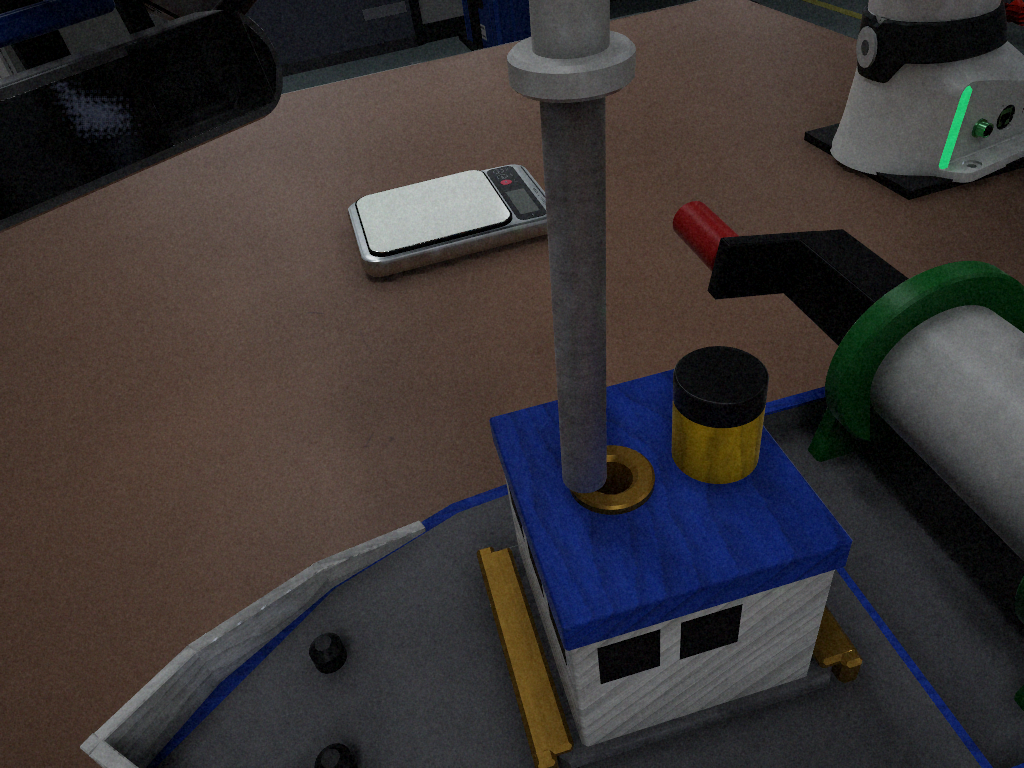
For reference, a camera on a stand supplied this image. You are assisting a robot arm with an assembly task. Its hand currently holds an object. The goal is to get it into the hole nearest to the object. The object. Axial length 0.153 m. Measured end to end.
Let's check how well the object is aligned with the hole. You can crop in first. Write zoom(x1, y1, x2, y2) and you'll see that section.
zoom(460, 350, 720, 610)
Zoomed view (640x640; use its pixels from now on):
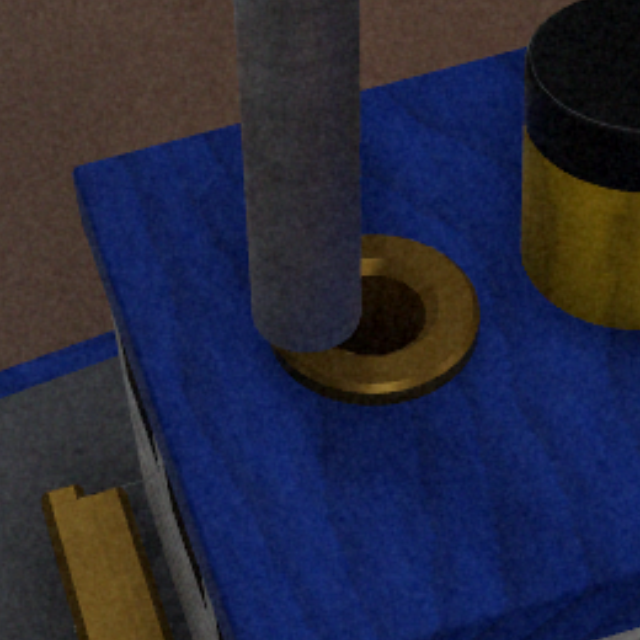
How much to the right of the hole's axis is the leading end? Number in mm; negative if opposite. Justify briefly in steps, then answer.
Leading end at (306, 327), hole at (371, 306)
Gap along the axis ≈ 7.0 mm
Pushed straight in, it lands at (312, 388)
Its miss has a component of 65.0 px to the left
Scale that way ≈ 12.83 px/mm
Offset = 65.0 / 12.83 = 5.1 mm
Answer: -5.1
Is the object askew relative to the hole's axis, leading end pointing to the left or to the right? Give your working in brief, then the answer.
Leading end at (306, 327)
20 mm back along its center line: (300, 128)
If it were straight, that would be at (288, 128)
The difference has a component of 11.5 px to the right
At about 14.92 px/mm, that's 11.5 / 14.92 = 0.8 mm
Its top leans asin(0.8 / 20) = 2° that way, so its leading end points to the left
Answer: Left
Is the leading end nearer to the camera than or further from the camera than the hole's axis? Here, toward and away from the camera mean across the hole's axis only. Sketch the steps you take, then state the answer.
Leading end at (306, 327), hole at (371, 306)
Gap along the axis ≈ 7.0 mm
Pushed straight in, it lands at (312, 388)
Its miss has a component of 78.8 px nearer to the camera
Scale that way ≈ 9.71 px/mm
Offset = 78.8 / 9.71 = 8.1 mm
Answer: Nearer
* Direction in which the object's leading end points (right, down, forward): [0.09, 0.76, 0.65]
